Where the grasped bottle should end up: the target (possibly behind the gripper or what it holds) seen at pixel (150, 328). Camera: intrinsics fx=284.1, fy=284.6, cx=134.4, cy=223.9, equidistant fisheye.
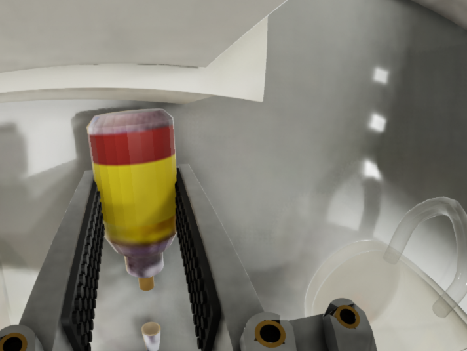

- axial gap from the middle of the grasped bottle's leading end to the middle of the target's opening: 30 mm
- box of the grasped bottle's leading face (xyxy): [139, 281, 154, 290]
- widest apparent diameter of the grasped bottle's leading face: 15 px
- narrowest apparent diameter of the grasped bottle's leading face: 9 px
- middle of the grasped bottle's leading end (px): (146, 285)
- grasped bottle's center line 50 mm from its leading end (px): (136, 187)
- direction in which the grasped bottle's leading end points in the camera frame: [0.10, 0.90, 0.43]
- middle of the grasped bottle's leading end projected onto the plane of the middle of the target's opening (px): (150, 328)
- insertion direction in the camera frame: [0.09, 0.90, 0.42]
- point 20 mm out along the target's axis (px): (148, 301)
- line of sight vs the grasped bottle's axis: 52 degrees

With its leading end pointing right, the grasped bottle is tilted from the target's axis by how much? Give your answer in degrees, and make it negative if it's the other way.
0

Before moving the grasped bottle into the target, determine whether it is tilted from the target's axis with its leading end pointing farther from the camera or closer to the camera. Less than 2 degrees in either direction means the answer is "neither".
neither
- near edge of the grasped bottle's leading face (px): (147, 290)
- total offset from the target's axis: 0 mm
